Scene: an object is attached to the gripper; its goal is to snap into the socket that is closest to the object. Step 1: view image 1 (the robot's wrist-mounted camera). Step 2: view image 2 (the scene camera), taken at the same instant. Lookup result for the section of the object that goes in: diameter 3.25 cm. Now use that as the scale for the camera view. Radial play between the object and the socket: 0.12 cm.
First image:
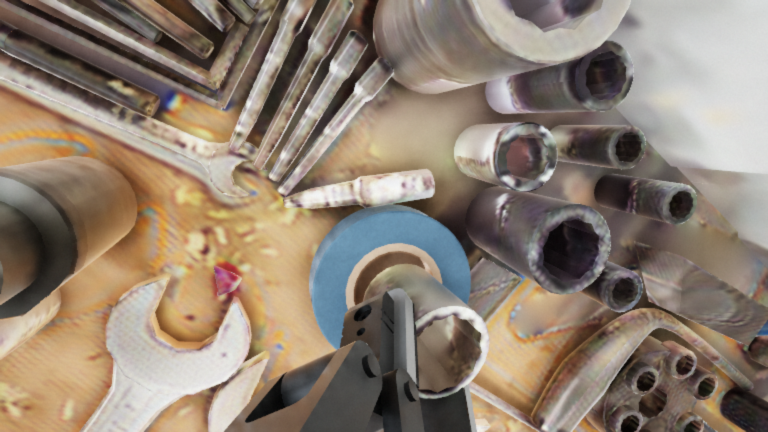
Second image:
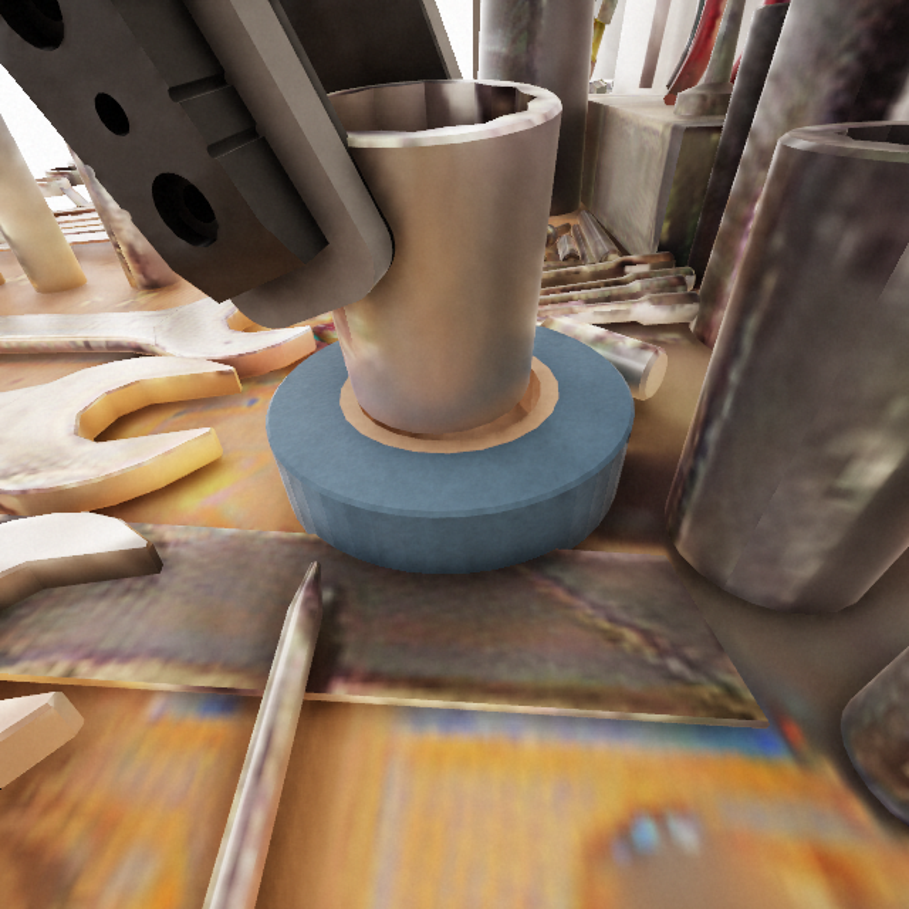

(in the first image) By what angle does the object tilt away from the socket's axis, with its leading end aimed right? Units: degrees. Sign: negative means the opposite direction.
-5.4
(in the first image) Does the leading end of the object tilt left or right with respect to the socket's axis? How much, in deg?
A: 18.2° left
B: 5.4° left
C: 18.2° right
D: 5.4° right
B
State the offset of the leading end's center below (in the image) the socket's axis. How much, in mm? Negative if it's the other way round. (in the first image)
+2
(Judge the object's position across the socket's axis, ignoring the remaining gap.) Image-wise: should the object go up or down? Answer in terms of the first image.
Up
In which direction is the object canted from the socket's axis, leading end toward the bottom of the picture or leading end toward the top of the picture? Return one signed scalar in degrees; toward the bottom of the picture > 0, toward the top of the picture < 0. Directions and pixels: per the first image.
-4.8
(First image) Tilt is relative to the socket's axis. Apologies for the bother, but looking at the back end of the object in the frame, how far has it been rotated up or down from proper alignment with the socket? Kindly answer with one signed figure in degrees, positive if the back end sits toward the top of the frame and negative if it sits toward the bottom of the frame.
-4.8°
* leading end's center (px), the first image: [400, 300]
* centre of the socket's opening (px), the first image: [395, 291]
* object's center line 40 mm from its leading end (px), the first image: [444, 354]
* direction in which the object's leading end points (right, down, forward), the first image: [-0.33, -0.27, 0.91]
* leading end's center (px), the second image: [441, 373]
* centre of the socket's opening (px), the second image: [448, 385]
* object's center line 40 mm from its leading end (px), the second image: [419, 106]
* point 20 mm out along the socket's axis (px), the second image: [443, 280]
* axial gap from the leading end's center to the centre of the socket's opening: 4 mm
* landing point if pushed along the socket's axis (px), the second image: [442, 392]
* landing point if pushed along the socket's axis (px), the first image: [397, 297]
